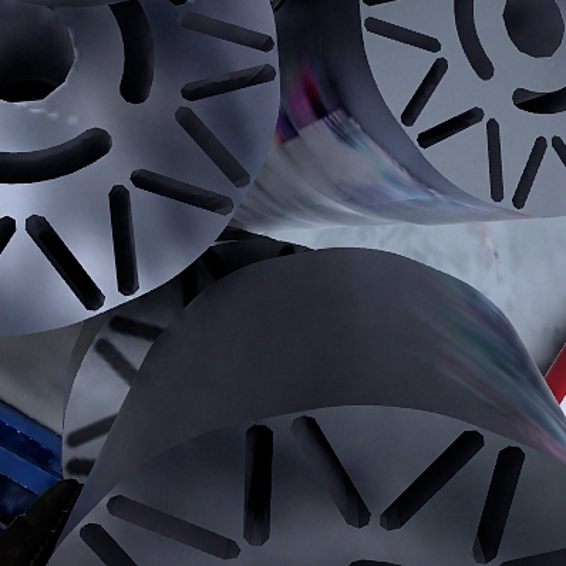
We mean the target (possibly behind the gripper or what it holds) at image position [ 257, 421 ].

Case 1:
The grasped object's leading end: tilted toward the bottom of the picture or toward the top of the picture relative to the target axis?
Up

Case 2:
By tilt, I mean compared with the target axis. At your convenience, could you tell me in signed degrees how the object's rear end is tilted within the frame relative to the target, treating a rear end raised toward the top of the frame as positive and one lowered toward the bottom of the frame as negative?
-23°

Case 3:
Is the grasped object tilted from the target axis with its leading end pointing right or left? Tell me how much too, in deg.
Right, 19 deg

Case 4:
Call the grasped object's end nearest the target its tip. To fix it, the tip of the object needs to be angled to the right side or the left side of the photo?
It needs to be angled to the left side.

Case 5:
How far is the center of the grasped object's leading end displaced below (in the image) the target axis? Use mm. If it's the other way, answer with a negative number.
-1.0
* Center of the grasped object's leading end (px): (338, 442)
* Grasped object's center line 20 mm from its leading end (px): (342, 536)
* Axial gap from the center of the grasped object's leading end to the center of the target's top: 23.0 mm
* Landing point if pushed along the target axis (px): (296, 412)
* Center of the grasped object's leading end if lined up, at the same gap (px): (293, 454)
